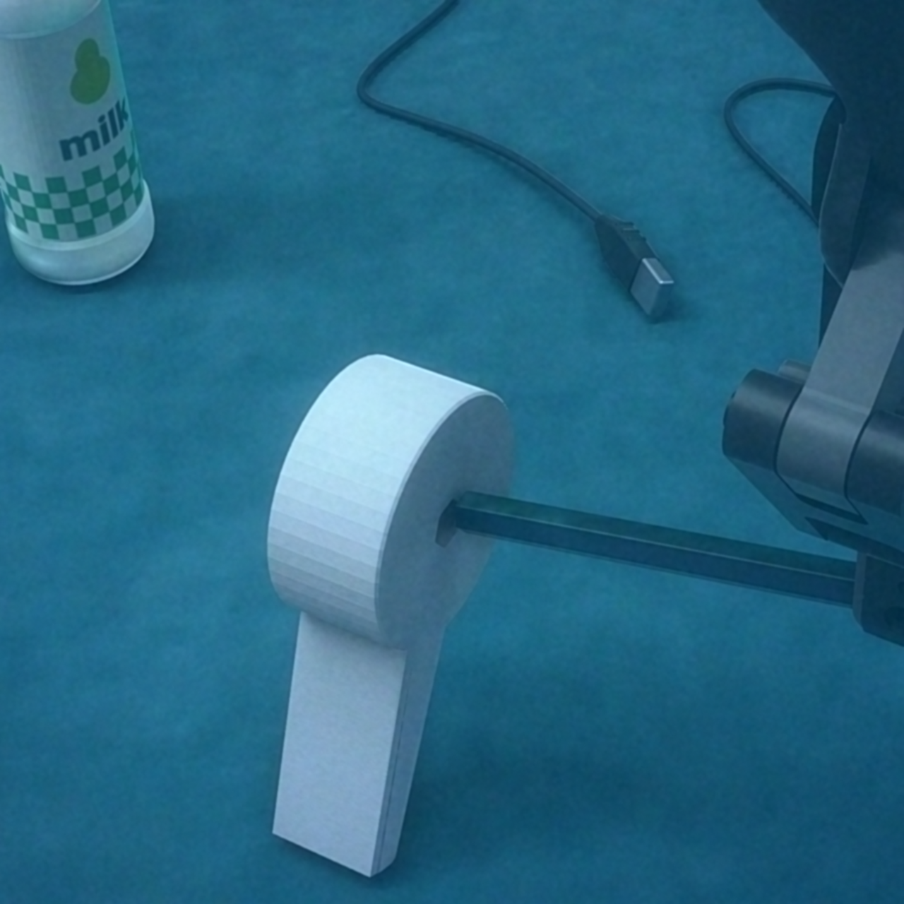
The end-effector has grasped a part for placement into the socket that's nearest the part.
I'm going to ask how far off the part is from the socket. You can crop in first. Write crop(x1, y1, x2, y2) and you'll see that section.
crop(410, 410, 610, 610)
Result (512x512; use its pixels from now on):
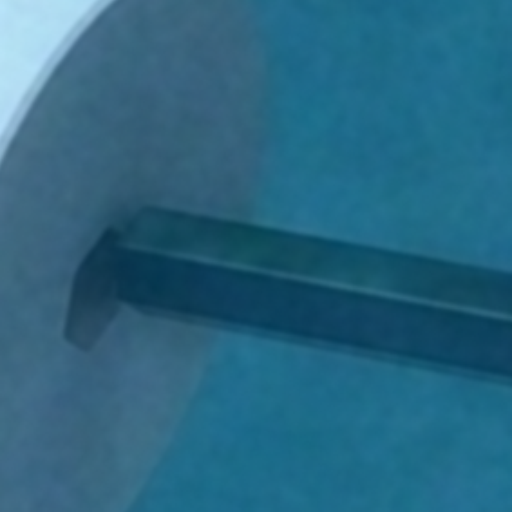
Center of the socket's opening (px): (100, 287)
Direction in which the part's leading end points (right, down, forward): [-0.82, -0.14, 0.55]
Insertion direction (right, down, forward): [-0.86, -0.31, 0.40]
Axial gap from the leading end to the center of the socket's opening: 2.2 mm
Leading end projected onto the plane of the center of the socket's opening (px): (116, 249)
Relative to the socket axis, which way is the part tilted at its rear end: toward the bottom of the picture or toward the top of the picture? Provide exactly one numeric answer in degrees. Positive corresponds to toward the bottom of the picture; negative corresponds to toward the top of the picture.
-8
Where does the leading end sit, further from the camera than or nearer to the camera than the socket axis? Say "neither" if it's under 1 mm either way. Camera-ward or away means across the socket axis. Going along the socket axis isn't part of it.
neither
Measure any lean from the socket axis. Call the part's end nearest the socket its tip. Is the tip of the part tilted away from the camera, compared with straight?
Yes
